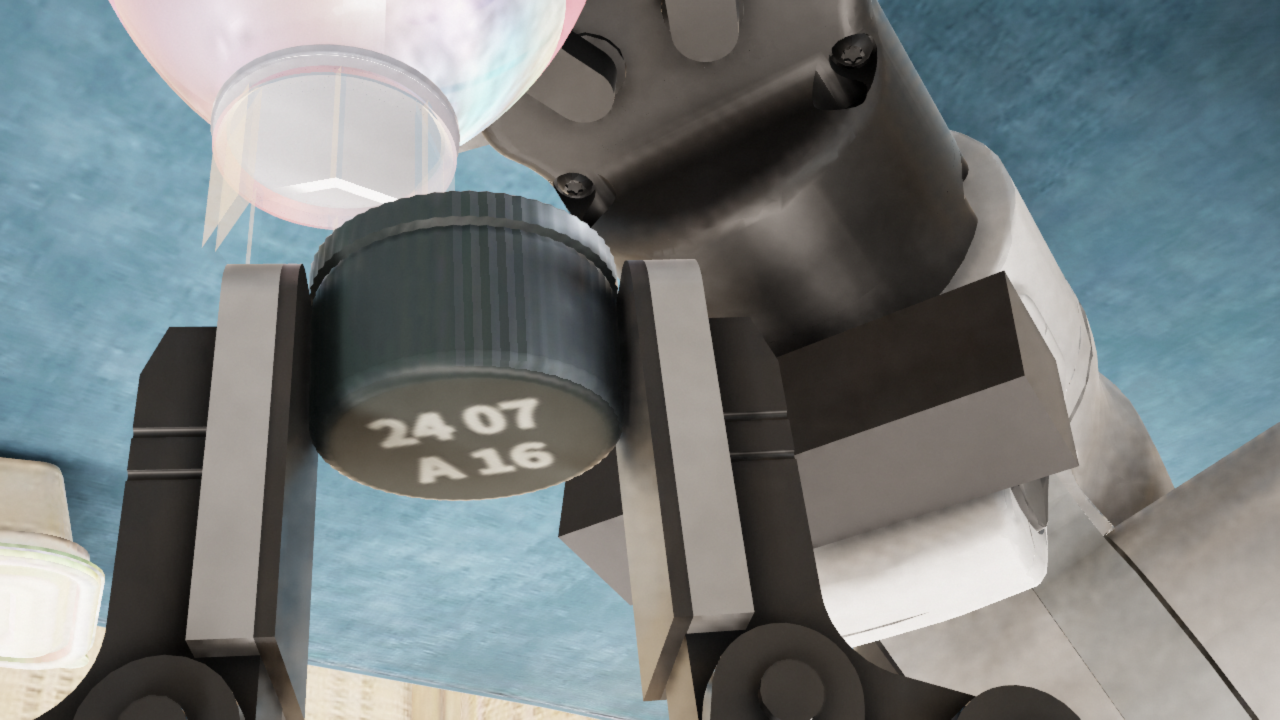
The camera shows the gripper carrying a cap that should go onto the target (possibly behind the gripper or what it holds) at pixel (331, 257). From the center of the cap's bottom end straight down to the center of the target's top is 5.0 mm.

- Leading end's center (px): (465, 280)

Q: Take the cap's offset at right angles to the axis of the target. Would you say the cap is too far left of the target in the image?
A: No

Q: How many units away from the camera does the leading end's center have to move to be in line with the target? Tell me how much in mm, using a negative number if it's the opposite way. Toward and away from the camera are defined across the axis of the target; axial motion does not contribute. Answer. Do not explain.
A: 3.5

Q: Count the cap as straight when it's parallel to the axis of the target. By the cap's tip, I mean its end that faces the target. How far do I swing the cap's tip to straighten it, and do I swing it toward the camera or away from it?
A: 3°, away from the camera

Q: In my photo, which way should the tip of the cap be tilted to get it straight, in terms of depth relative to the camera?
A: Away from the camera
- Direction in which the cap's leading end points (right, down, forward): [-0.09, -0.87, 0.48]
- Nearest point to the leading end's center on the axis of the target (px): (329, 296)
